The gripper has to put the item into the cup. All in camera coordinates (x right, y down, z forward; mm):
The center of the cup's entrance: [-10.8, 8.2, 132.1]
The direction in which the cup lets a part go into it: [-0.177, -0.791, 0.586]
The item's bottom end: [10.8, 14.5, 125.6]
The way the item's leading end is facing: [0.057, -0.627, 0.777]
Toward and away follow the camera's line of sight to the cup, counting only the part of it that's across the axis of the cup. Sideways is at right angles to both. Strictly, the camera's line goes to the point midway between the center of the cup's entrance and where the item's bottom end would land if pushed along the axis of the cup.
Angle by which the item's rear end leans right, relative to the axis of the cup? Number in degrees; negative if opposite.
-11
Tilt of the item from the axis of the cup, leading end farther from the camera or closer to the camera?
Farther
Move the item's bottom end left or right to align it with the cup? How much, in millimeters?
Left, 19.8 mm
